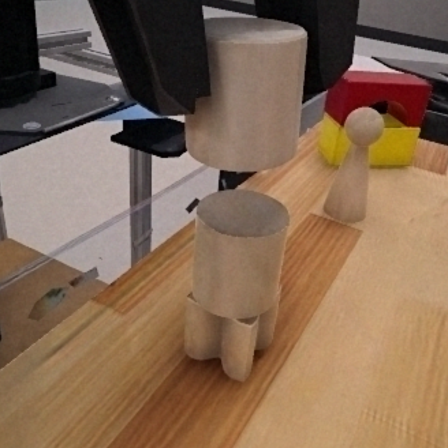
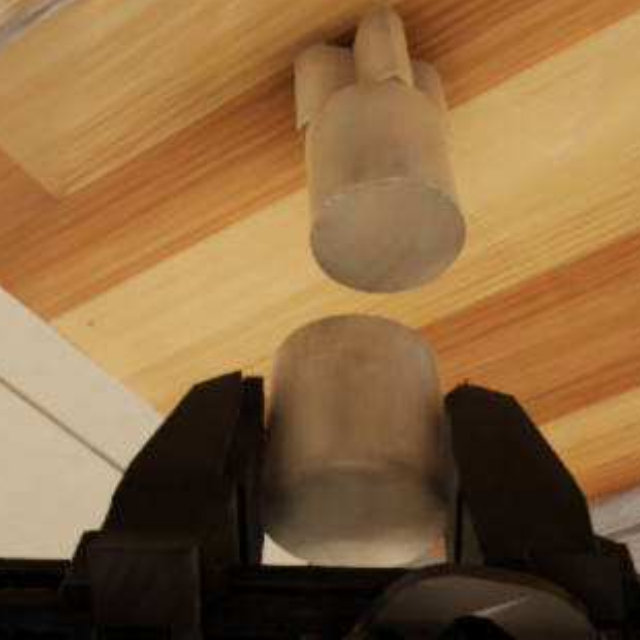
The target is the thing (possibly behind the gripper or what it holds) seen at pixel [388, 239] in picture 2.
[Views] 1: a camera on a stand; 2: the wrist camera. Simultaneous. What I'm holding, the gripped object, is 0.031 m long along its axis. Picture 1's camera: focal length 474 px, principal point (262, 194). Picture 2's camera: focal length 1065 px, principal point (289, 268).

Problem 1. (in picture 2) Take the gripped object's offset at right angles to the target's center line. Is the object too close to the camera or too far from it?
Too far

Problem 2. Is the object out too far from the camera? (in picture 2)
Yes

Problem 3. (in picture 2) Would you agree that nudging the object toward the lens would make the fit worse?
No

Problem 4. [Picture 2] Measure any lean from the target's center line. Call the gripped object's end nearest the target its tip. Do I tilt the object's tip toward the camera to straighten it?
Yes.

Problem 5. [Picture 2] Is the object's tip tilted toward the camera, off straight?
No.

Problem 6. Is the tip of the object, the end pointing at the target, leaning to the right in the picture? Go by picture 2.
Yes

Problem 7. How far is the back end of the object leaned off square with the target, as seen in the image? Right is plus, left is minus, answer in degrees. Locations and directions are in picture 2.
-4°

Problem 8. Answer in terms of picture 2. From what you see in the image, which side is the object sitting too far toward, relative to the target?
The left

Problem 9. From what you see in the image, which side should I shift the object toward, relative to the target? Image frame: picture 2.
The right
